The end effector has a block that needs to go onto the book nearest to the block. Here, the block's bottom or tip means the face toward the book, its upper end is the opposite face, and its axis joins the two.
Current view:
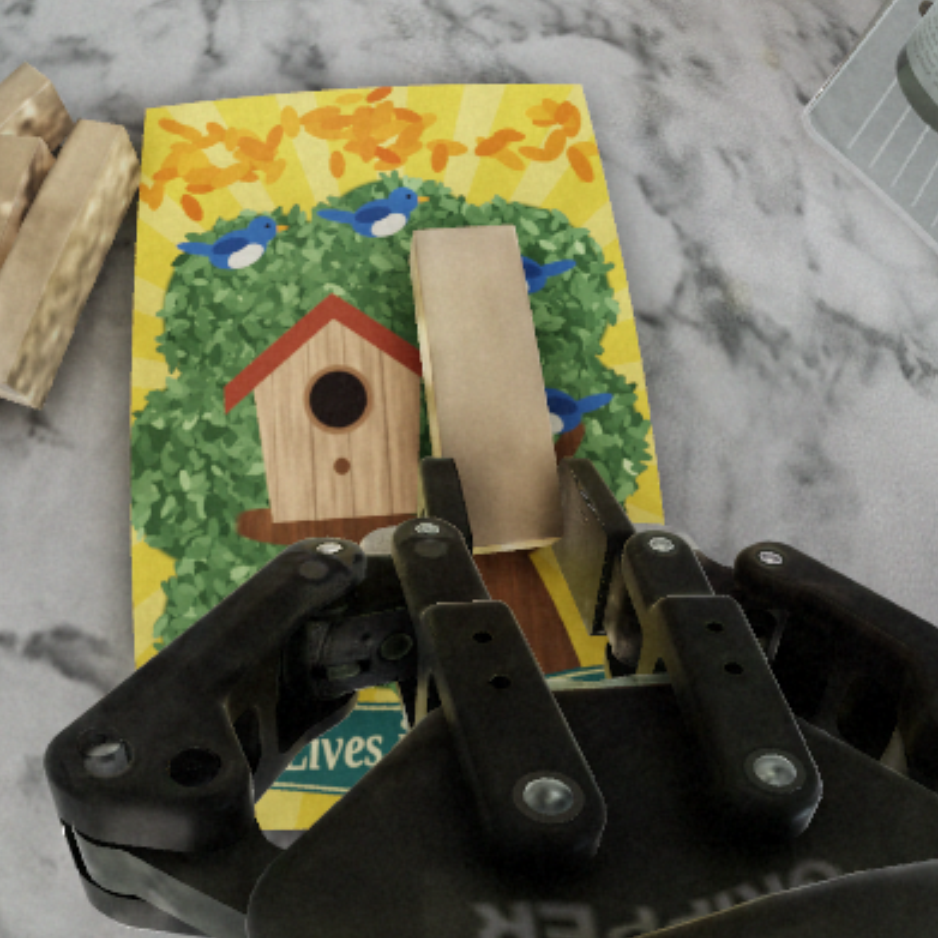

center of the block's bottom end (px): [477, 395]
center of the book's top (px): [392, 410]
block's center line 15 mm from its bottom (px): [487, 373]
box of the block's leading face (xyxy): [408, 254, 550, 558]
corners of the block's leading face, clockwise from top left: [408, 259], [503, 254], [550, 546], [443, 558]
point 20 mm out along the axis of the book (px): [395, 385]
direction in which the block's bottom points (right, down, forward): [-0.02, 0.28, 0.96]
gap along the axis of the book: 5.2 mm
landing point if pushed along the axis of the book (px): [474, 401]
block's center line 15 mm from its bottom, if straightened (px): [485, 375]
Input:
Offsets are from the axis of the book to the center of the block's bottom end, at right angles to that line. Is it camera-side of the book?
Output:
No.
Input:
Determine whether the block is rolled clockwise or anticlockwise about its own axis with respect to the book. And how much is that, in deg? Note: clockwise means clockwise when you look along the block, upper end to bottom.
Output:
anticlockwise, 1.3°
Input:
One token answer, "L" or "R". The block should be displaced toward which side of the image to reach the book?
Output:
L
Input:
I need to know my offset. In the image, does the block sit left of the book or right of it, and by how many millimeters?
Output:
Right of it, 18.4 mm
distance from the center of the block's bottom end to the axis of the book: 20.0 mm
